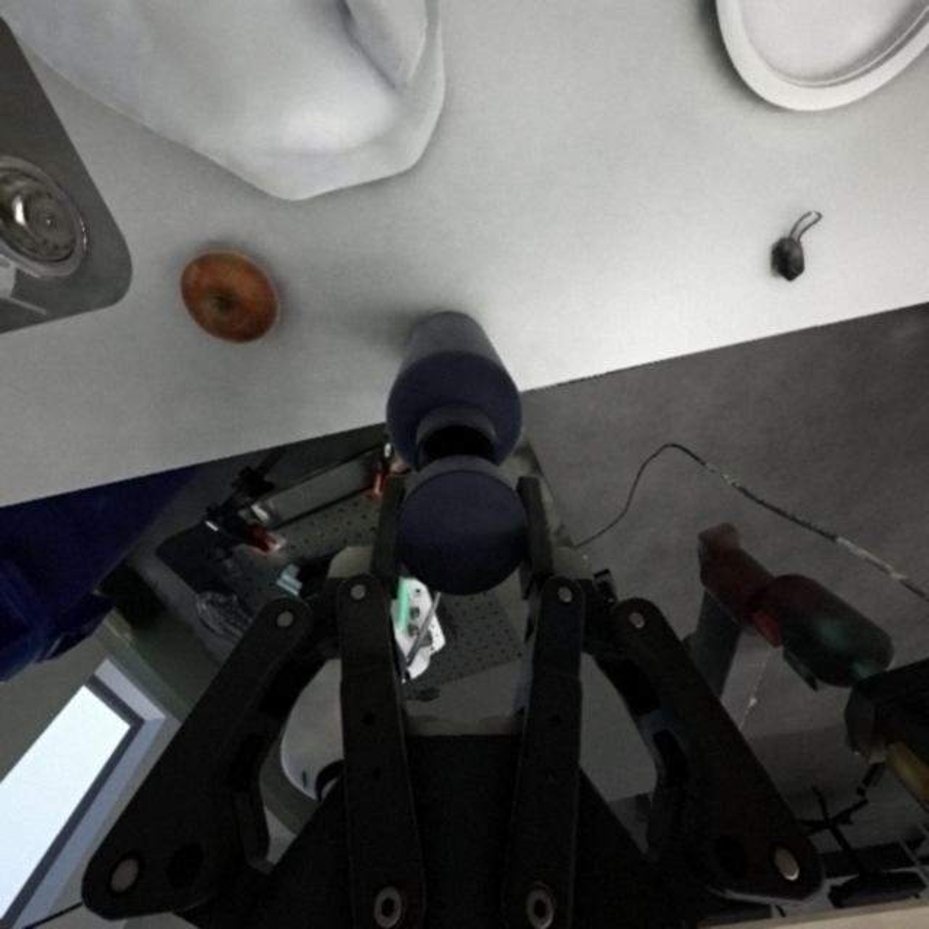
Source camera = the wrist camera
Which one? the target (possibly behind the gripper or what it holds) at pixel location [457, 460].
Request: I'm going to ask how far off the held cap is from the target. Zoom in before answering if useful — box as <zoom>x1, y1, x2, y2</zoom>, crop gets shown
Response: <zoom>320, 390, 550, 620</zoom>
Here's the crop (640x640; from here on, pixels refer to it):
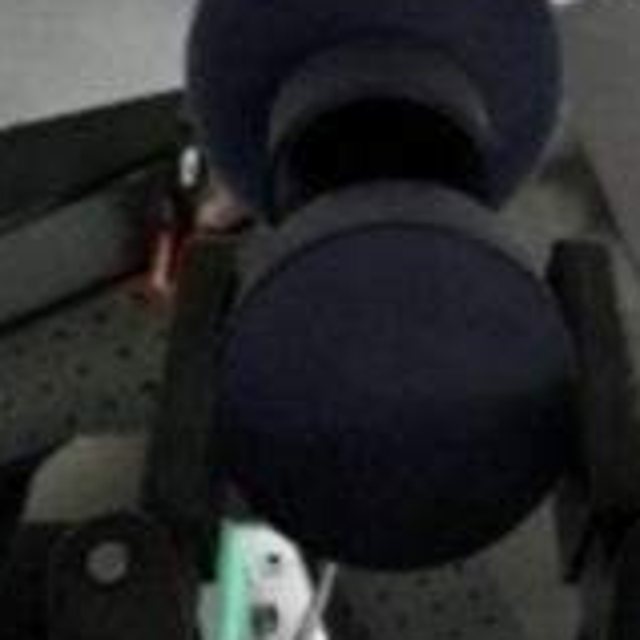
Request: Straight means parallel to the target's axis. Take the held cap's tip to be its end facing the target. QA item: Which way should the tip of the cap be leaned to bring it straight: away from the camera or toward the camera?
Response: The tip should be leaned 15.9° toward the camera.
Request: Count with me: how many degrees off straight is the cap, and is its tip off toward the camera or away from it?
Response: 15.9 degrees, away from the camera.
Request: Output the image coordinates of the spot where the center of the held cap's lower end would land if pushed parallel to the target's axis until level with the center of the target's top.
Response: (386, 243)
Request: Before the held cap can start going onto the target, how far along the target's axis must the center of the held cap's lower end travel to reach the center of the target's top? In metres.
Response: 0.024 m
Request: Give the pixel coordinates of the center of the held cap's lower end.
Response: (392, 330)
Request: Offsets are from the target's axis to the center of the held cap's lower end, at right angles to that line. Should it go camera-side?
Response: Yes.
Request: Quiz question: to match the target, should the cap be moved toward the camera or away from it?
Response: Toward it
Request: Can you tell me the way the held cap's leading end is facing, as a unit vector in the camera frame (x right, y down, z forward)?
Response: [-0.03, -0.21, 0.98]
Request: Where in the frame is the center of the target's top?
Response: (382, 194)
